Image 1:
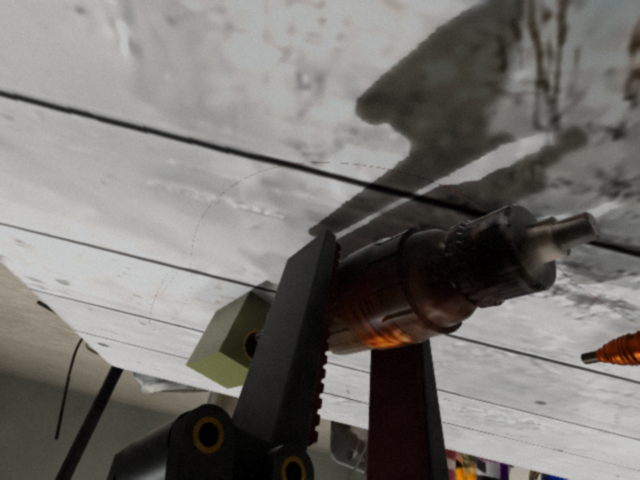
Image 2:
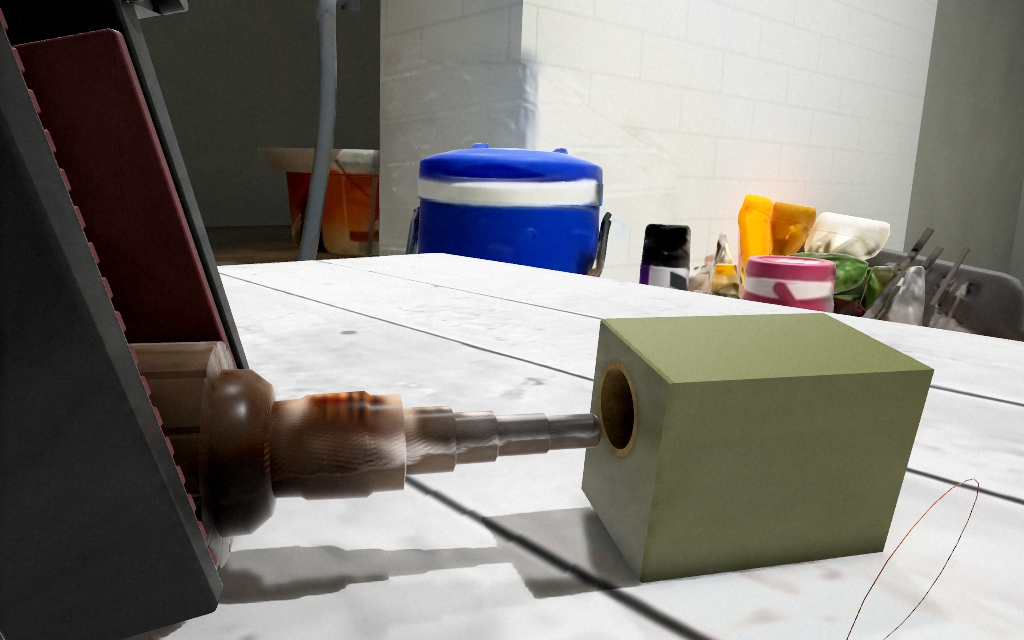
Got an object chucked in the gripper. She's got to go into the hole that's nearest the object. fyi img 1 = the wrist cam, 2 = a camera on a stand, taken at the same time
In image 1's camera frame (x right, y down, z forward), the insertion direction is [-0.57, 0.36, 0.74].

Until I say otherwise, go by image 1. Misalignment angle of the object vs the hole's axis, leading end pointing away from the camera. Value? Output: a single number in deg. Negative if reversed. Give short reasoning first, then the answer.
Leading end at [259, 337]
50 mm back along its center line: [322, 315]
If it were straight, that would be at [316, 314]
The difference has a component of 5.4 px farther from the camera
At about 1.97 px/mm, that's 5.4 / 1.97 = 2.7 mm
Its tail end leans asin(2.7 / 50) = 3° that way, so its leading end points closer to the camera
=> -3
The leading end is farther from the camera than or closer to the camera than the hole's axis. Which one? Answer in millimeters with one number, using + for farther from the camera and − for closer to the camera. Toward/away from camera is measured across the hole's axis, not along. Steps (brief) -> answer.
Image 1: leading end at [259, 337], hole at [258, 346]
Image 2: leading end at [596, 430], hole at [616, 408]
Let g be the gap along the axis, d the offset away from image 1's camera, and s the offset downward in image 1
s ≈ -3.8 mm
In image 1 it looks 1.8 mm out along the axis: 0.48 g + 0.88 d + 0.02 s = 1.8
In image 2 it looks 3.6 mm out along the axis: 0.92 g + 0.37 d + 0.14 s = 3.6
Solving: g = 4.7 mm, d = -0.4 mm
=> -0.4
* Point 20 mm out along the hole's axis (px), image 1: [277, 338]
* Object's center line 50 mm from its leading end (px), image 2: [287, 448]
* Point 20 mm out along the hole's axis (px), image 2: [504, 415]
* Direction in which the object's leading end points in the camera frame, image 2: [0.98, -0.03, 0.21]
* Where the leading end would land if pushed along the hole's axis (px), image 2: [621, 428]
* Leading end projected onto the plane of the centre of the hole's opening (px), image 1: [255, 338]
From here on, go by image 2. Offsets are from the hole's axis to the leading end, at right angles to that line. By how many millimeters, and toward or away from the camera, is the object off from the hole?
1.6 mm toward the camera.
